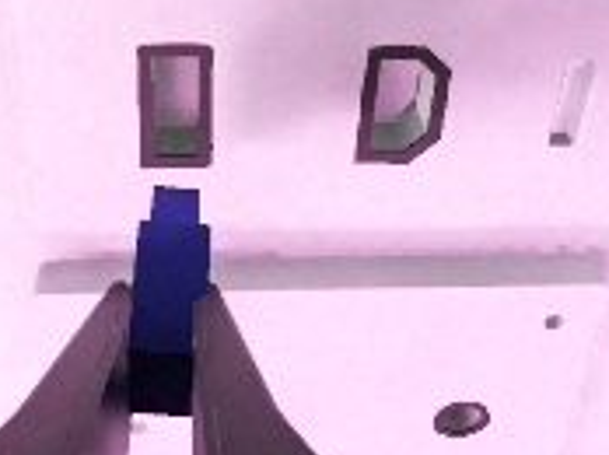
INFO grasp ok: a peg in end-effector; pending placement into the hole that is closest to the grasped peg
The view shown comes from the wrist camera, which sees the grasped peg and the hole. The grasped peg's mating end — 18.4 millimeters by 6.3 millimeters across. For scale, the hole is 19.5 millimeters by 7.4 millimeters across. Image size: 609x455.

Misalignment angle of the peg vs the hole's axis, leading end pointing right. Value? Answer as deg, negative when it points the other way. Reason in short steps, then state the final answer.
Leading end at (169, 241)
20 mm back along its center line: (164, 342)
If it were straight, that would be at (166, 354)
The difference has a component of 2.3 px left
At about 8.3 px/mm, that's 2.3 / 8.3 = 0.3 mm
Its back end leans asin(0.3 / 20) = 1° that way, so its leading end points right
=> 1

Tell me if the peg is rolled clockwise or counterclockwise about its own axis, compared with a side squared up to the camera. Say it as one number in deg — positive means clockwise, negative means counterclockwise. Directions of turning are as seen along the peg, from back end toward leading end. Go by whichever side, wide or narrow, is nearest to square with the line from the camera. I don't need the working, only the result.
3

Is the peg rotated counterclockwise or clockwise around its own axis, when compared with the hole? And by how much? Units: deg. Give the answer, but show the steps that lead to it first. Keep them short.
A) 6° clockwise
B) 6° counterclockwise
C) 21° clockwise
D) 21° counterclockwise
Across its leading end, its midline runs from (147, 239) to (192, 243)
Matched to the hole, that would run from (147, 241) to (192, 241)
So it's rolled about 6° clockwise
=> A

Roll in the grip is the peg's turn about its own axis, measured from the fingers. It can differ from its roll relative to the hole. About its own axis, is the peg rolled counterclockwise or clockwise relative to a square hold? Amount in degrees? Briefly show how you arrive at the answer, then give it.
Across its leading end, its midline runs from (147, 239) to (192, 243)
Square in the fingers, that would run from (147, 241) to (192, 241)
So it's rolled about 5° clockwise
=> clockwise, 5°

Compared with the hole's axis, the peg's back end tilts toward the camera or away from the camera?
toward

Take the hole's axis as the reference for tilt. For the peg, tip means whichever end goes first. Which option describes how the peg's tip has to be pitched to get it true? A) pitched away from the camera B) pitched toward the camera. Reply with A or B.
B

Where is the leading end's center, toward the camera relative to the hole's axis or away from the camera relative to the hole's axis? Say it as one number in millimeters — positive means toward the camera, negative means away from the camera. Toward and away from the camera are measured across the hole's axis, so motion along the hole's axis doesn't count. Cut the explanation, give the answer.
-5.9

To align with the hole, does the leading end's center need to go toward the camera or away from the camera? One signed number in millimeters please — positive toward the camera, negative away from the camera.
5.9

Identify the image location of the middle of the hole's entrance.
(175, 108)

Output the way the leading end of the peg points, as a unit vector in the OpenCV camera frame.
[-0.06, -0.45, 0.89]

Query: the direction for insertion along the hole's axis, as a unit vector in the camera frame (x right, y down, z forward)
[-0.07, -0.53, 0.85]

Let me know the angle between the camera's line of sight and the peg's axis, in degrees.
37°

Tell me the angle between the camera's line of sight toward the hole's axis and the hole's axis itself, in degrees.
34°

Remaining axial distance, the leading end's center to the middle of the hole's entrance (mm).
24.8 mm

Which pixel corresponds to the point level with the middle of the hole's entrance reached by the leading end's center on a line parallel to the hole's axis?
(173, 138)
